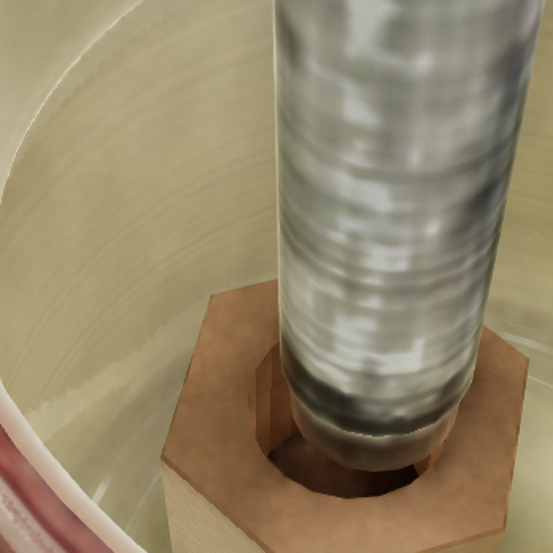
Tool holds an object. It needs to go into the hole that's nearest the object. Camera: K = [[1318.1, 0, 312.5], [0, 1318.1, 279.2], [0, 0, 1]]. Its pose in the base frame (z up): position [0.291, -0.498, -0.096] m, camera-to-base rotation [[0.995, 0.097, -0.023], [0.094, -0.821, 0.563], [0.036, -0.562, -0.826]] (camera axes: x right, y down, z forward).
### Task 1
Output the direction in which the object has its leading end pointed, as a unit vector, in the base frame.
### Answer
[0.03, -0.05, -1.00]

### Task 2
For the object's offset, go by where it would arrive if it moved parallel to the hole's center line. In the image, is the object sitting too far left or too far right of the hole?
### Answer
Right

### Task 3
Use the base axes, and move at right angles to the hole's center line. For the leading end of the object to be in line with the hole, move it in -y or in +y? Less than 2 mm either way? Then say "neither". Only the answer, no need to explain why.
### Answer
neither

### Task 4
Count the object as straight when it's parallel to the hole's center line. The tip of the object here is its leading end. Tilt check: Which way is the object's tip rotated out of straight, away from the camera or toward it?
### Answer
The tip is rotated 3° toward the camera.

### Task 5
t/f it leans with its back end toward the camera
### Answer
false

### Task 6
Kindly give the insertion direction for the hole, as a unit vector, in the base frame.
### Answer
[0.00, 0.00, -1.00]

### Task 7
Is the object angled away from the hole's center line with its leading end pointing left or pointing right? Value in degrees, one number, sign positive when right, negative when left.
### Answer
2

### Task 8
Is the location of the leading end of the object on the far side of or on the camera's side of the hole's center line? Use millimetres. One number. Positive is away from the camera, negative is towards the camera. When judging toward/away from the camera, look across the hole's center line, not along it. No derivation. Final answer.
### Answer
-0.5

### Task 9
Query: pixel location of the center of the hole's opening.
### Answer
(350,404)

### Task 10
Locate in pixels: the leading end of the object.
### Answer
(372,407)

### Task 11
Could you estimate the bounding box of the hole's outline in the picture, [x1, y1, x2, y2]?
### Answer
[248, 318, 452, 497]

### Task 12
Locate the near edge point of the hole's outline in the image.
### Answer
(337,497)

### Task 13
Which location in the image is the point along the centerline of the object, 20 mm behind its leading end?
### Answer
(383,281)

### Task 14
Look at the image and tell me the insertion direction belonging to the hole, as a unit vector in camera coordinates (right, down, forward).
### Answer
[-0.04, 0.56, 0.83]

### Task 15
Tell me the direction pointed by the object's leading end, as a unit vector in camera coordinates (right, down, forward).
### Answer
[-0.01, 0.60, 0.80]

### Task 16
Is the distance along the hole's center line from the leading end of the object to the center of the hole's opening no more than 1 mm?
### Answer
Yes

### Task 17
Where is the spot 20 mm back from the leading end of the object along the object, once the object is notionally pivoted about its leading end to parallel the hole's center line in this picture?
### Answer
(390,291)

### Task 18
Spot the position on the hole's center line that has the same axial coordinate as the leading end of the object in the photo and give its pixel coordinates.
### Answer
(351,399)

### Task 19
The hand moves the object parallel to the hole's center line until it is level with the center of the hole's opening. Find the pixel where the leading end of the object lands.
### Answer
(372,411)
